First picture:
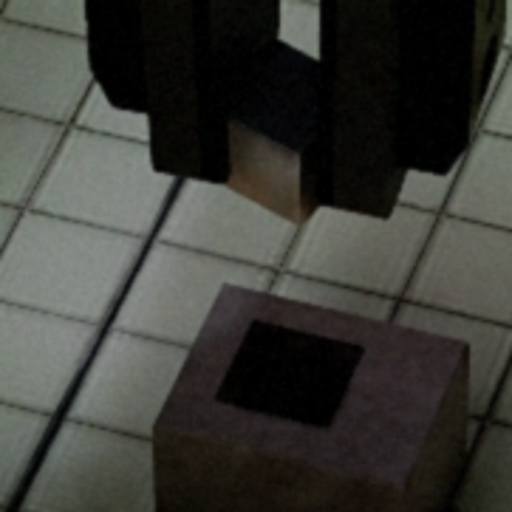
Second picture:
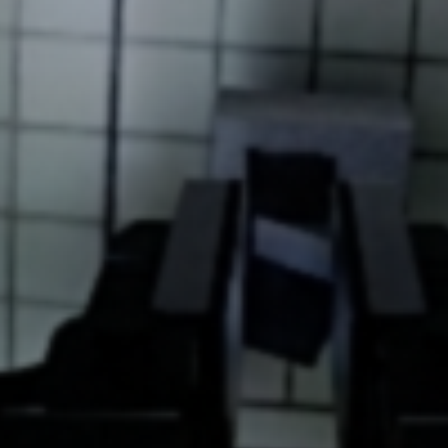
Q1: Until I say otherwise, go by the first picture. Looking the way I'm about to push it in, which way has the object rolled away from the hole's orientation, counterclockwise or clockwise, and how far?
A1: Clockwise, 17°.

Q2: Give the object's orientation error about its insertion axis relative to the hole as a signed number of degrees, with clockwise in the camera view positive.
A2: 17°

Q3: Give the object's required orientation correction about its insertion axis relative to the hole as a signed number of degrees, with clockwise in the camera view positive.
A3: -17°

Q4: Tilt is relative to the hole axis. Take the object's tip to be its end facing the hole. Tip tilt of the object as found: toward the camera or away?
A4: As found, the tip is tilted 5° away from the camera.

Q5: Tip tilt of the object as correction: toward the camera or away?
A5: As correction, the tip should be tilted 5° toward the camera.

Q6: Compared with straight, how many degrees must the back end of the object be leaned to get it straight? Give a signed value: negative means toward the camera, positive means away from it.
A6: +5°

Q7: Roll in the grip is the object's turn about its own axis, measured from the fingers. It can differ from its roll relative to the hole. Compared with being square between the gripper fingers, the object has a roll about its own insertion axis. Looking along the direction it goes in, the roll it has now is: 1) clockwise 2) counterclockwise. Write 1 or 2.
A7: 1

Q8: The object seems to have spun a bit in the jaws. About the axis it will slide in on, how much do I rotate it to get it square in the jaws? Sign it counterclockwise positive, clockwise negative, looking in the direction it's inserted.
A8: 20°

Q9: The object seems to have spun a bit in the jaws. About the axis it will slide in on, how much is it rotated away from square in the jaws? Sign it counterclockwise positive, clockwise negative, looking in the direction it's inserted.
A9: -20°
